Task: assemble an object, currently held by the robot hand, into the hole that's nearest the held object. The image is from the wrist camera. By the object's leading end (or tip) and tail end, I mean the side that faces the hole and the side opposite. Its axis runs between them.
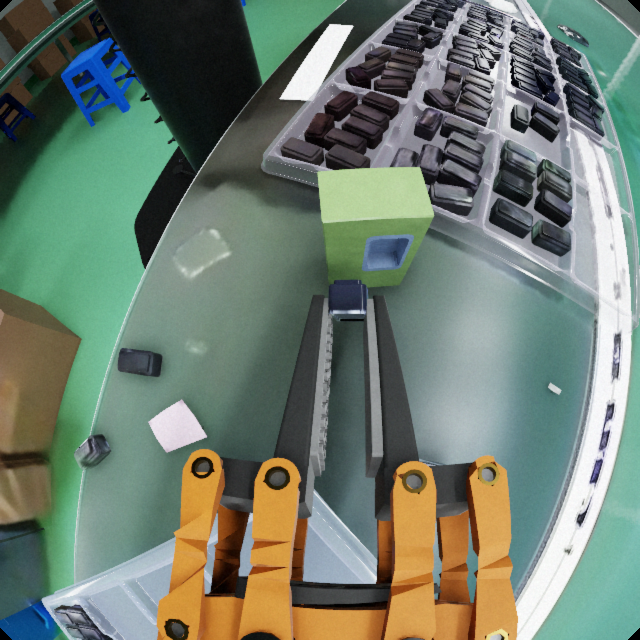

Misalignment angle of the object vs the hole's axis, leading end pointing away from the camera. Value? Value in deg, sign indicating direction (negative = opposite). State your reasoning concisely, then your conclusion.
Leading end at (350, 286)
10 mm back along its center line: (350, 310)
If it were straight, that would be at (352, 309)
The difference has a component of 0.7 px farther from the camera
At about 0.68 px/mm, that's 0.7 / 0.68 = 1.0 mm
Its tail end leans asin(1.0 / 10) = 6° that way, so its leading end points closer to the camera
Final answer: -6

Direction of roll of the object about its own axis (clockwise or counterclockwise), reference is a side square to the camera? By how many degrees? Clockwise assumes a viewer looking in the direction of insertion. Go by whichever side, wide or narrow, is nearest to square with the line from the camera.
5 degrees counterclockwise

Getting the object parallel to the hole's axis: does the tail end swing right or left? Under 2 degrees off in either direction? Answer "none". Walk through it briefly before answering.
Leading end at (350, 286)
10 mm back along its center line: (350, 310)
If it were straight, that would be at (352, 309)
The difference has a component of 2.9 px left
At about 2.46 px/mm, that's 2.9 / 2.46 = 1.2 mm
Its tail end leans asin(1.2 / 10) = 7° that way, so its leading end points right
Final answer: Right

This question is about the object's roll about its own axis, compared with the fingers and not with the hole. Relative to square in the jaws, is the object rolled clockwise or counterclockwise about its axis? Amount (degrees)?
6 degrees counterclockwise

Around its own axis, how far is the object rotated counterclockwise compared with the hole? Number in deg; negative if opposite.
7

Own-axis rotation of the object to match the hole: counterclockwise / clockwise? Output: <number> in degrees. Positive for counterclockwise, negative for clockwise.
-7
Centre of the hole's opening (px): (385, 254)
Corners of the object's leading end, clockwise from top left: (333, 279), (361, 279), (364, 292), (340, 292)
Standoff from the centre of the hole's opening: 13.2 mm
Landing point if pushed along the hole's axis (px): (347, 257)
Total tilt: 9 degrees
